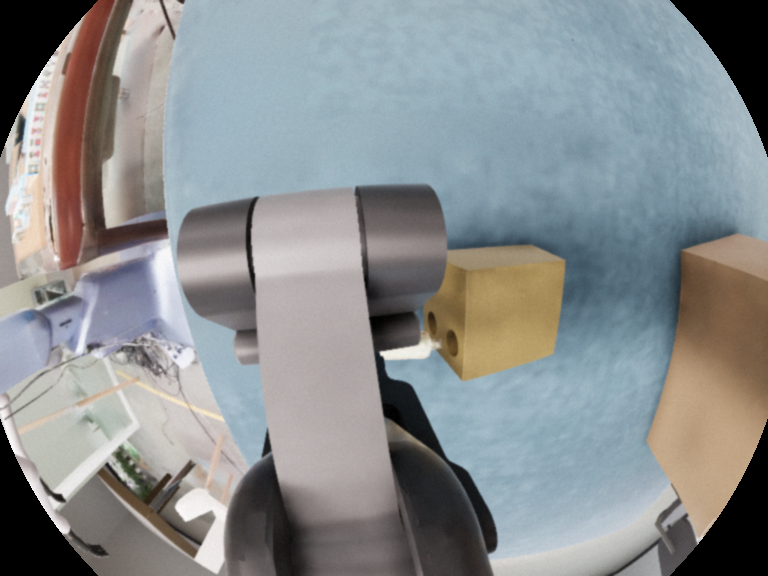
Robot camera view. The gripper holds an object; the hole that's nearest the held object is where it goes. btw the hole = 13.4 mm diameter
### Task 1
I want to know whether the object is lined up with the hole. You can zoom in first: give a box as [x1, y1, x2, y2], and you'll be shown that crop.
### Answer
[410, 300, 510, 400]
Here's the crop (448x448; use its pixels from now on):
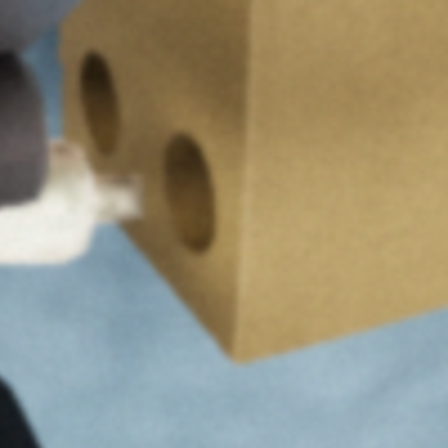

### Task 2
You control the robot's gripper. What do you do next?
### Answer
Swing the object's tail end 7.9 degrees toward the bottom of the picture and 12.9 degrees nearer to the camera, pivoting on its leading end. Shift the object 1 mm toward the bottom of the picture and 3 mm further from the camera. Then guide it straight in.
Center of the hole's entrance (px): (189,193)
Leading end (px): (139,196)
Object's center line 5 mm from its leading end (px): (91,199)
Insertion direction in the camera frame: [0.98, -0.12, 0.18]
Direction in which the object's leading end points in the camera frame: [1.00, -0.04, -0.07]
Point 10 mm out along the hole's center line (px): (101,211)
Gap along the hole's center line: 7 mm
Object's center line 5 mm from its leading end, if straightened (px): (94,205)
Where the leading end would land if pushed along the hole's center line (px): (197,185)
